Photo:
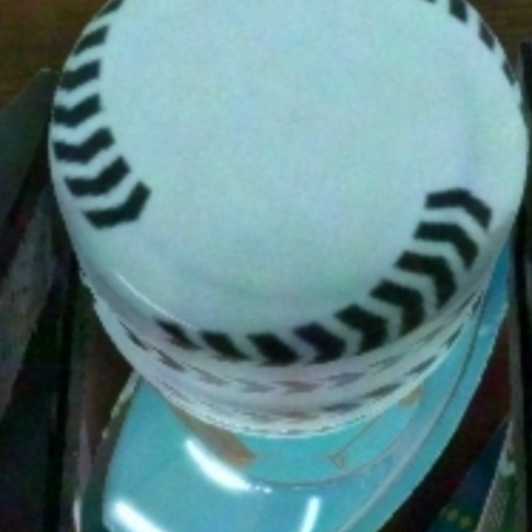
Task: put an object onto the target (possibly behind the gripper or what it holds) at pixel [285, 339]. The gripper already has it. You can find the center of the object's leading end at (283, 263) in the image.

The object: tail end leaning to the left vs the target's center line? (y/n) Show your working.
Leading end at (283, 263)
30 mm back along its center line: (287, 143)
If it were straight, that would be at (255, 184)
The difference has a component of 31.8 px to the right
At about 15.3 px/mm, that's 31.8 / 15.3 = 2.1 mm
Its tail end leans asin(2.1 / 30) = 4° that way, so its leading end points to the left
Final answer: No
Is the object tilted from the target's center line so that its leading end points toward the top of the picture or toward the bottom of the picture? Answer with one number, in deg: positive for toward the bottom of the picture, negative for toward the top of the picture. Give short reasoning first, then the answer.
Leading end at (283, 263)
30 mm back along its center line: (287, 143)
If it were straight, that would be at (255, 184)
The difference has a component of 42.4 px toward the top of the picture
At about 14.41 px/mm, that's 42.4 / 14.41 = 2.9 mm
Its tail end leans asin(2.9 / 30) = 6° that way, so its leading end points toward the bottom of the picture
Final answer: 6
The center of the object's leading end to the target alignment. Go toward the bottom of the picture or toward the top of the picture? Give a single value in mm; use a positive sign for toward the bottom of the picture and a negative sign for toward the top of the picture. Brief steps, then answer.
Leading end at (283, 263), target at (285, 339)
Gap along the axis ≈ 5.9 mm
Pushed straight on, it lands at (287, 273)
Its miss has a component of 66.1 px toward the top of the picture
Scale that way ≈ 10.29 px/mm
Offset = 66.1 / 10.29 = 6.4 mm
Final answer: 6.4
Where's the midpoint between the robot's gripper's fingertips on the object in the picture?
(296, 118)
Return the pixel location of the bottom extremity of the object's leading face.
(282, 439)
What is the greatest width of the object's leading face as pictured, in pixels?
365
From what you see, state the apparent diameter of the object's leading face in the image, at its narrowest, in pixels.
336
